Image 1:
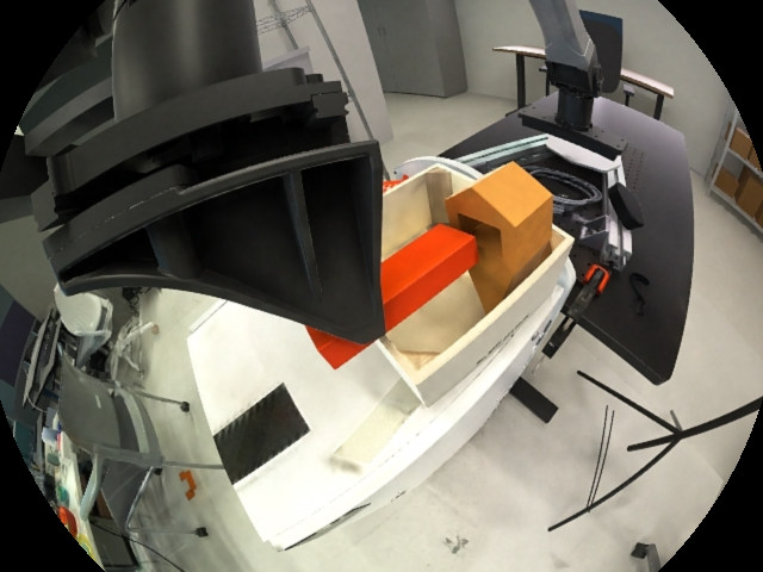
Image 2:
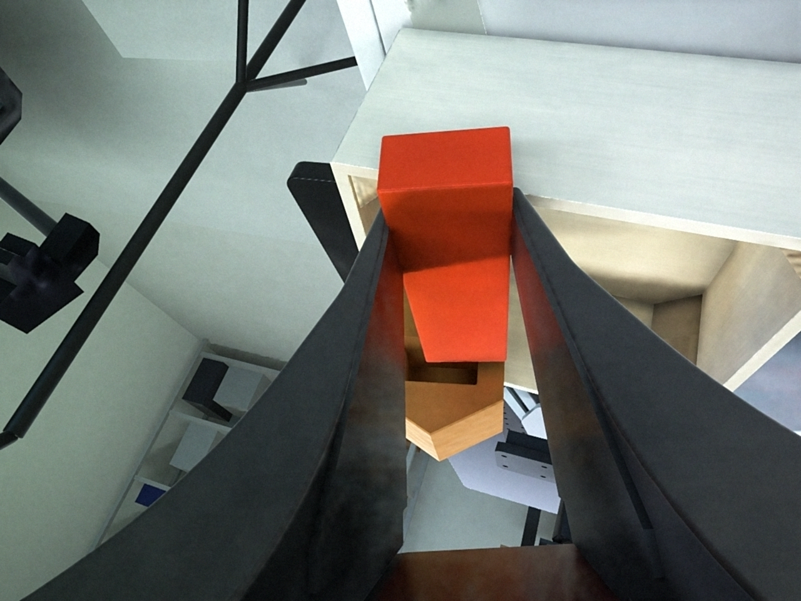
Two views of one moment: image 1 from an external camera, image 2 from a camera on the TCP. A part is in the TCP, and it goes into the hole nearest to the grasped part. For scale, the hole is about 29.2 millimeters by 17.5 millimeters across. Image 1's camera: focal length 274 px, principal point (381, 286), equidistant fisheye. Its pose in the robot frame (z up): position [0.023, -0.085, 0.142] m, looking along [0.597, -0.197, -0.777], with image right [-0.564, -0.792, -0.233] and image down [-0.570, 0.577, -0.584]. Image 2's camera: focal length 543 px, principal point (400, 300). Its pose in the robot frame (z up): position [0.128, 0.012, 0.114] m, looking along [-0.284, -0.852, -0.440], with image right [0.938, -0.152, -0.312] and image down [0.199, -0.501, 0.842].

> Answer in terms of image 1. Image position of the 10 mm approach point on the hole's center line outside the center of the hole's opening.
(466, 244)

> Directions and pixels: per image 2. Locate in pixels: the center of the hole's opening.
(437, 359)

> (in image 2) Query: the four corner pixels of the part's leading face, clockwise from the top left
(427, 322), (504, 320), (506, 362), (425, 362)

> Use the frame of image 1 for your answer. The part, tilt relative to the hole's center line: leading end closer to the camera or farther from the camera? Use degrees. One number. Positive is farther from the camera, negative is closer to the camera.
1

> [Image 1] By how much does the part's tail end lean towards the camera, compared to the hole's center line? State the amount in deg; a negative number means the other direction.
1

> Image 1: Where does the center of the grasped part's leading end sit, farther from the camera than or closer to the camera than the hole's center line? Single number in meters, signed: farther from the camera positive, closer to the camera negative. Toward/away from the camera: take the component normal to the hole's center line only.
0.0107

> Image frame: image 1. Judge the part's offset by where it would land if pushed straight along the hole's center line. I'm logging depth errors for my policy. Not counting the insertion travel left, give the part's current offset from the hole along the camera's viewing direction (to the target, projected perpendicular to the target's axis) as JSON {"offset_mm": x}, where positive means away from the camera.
{"offset_mm": 10.7}

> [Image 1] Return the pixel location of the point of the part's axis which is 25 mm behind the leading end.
(425, 266)

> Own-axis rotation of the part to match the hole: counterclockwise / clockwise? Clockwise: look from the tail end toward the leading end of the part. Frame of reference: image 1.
clockwise

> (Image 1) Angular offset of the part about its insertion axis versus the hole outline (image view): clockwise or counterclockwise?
counterclockwise

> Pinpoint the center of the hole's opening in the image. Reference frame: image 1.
(479, 234)

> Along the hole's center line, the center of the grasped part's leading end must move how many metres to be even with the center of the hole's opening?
0.0060 m

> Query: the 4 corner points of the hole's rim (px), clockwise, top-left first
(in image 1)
(456, 212), (500, 229), (502, 258), (462, 238)

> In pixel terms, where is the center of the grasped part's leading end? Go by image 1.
(459, 241)

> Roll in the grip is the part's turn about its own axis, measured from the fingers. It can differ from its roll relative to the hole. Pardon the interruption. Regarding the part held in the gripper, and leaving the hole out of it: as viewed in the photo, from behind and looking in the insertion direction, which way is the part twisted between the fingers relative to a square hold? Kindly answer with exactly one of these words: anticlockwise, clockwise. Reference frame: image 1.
clockwise

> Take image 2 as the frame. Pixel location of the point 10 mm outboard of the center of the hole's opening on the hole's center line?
(434, 347)

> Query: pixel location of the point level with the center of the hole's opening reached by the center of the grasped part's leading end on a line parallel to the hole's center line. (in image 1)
(467, 235)

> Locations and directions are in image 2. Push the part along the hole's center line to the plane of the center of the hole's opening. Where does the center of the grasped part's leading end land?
(466, 348)

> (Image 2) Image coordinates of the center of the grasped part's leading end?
(465, 341)

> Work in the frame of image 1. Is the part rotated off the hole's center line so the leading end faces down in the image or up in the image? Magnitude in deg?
1 degree down

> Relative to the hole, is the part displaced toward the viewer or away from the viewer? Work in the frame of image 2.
Away from the viewer
